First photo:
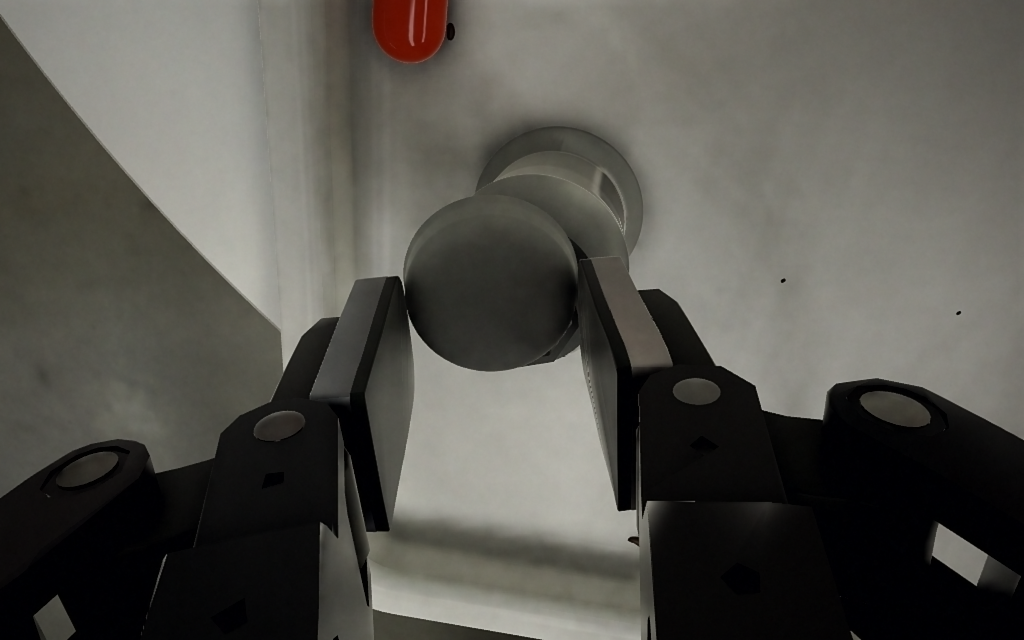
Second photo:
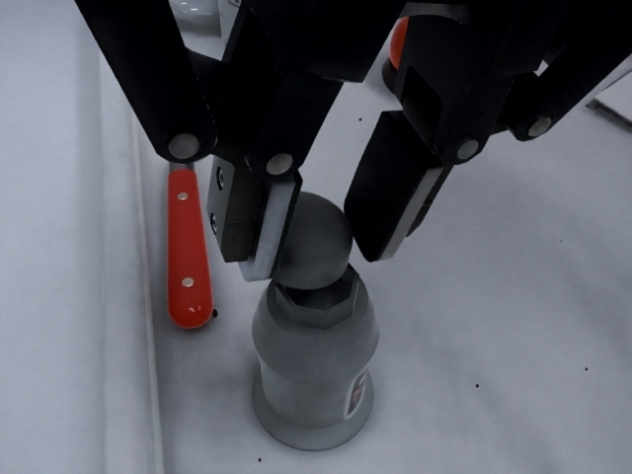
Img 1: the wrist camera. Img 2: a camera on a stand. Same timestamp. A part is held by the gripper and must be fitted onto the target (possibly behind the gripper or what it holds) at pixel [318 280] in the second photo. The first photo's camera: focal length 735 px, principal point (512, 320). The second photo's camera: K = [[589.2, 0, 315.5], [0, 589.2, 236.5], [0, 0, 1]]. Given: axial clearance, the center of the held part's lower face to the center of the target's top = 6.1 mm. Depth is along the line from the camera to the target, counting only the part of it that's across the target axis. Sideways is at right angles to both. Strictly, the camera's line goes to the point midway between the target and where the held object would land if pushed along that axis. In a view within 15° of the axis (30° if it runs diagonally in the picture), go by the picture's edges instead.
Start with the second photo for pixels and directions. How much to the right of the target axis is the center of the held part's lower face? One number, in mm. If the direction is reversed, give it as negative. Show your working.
Leading end at (298, 246), target at (318, 280)
Gap along the axis ≈ 6.1 mm
Pushed straight on, it lands at (298, 260)
Its miss has a component of 20.3 px to the left
Scale that way ≈ 3.49 px/mm
Offset = 20.3 / 3.49 = 5.8 mm
Answer: -5.8
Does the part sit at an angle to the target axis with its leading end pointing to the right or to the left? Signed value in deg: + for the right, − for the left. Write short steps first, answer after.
Leading end at (298, 246)
10 mm back along its center line: (306, 222)
If it were straight, that would be at (298, 221)
The difference has a component of 7.8 px to the right
At about 3.7 px/mm, that's 7.8 / 3.7 = 2.1 mm
Its back end leans asin(2.1 / 10) = 12° that way, so its leading end points to the left
Answer: -12
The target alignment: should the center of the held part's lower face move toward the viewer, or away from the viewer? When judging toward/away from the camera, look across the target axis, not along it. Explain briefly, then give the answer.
The second photo: leading end at (298, 246), target at (318, 280)
The first photo: leading end at (490, 278), target at (515, 312)
Let g be the gap along the axis, d the offset away from the second photo's camera, and s the offset to the right in the second photo
s ≈ -5.8 mm
In the second photo it looks 9.3 mm out along the axis: 0.61 g + 0.79 d + 0.02 s = 9.3
In the first photo it looks -3.6 mm out along the axis: 0.43 g - 0.9 d - 0.03 s = -3.6
Solving: g = 6.2 mm, d = 7.1 mm
Answer: toward
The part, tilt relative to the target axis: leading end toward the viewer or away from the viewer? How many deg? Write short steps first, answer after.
If it were straight, the part would be seen about 41° from end-on
It's seen about 42° from end-on
Its back end leans 42 - 41 = 1° away from the viewer, so its leading end points toward the viewer
Answer: 1° toward
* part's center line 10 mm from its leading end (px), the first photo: (491, 305)
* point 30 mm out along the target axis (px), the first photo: (481, 393)
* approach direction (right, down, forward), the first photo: [0.17, -0.40, 0.90]
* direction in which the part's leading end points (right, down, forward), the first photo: [-0.03, -0.47, 0.88]
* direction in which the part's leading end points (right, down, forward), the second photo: [-0.24, 0.65, 0.73]
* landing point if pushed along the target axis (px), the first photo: (497, 266)
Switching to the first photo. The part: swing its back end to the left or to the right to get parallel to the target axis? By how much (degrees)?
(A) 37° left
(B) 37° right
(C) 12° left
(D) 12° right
C
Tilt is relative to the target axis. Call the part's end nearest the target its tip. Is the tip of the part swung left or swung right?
It's swung left.
